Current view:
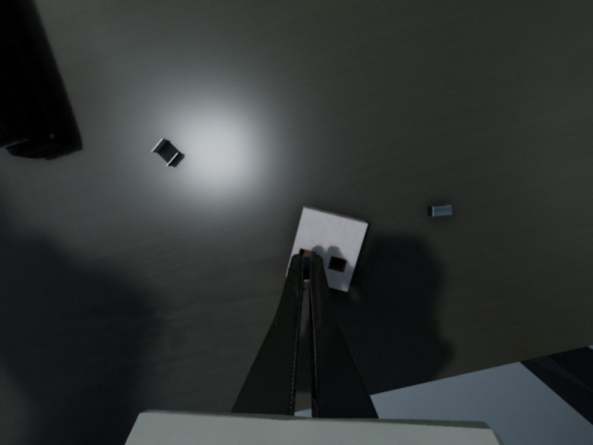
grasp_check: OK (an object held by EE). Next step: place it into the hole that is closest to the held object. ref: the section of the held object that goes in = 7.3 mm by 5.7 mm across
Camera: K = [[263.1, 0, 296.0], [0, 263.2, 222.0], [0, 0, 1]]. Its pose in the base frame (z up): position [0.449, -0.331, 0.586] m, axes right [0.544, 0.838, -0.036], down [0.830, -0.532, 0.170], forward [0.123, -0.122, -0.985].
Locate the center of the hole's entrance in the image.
(306, 256)

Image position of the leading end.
(306, 260)

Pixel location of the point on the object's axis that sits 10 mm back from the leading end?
(306, 271)

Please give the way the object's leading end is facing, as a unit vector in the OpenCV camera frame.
[0.04, -0.42, 0.91]

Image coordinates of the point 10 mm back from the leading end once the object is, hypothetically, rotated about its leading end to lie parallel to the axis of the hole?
(306, 267)

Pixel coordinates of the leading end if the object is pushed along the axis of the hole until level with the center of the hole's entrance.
(306, 251)

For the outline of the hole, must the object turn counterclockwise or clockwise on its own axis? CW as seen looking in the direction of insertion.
Clockwise

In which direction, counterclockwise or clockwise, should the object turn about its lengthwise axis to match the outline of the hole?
Clockwise

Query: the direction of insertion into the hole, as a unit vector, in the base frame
[0.00, 0.00, -1.00]

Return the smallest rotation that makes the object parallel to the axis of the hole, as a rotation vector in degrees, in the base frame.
[-9, -12, 0]

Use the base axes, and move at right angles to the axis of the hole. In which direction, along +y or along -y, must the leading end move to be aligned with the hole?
-y

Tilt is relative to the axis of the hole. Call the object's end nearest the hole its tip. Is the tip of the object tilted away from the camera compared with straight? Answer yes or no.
no

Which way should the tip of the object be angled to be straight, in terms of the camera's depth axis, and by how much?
Away from the camera, 15°

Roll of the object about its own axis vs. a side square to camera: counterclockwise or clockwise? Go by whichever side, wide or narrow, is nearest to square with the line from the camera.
Counterclockwise

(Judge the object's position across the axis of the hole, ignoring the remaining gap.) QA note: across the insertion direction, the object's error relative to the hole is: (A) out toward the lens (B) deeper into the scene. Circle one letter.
A

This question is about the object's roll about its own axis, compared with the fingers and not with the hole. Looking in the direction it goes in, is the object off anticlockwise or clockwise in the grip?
anticlockwise

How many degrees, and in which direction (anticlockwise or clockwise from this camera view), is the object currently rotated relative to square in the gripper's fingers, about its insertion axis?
12°, anticlockwise

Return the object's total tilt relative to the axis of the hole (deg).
15°
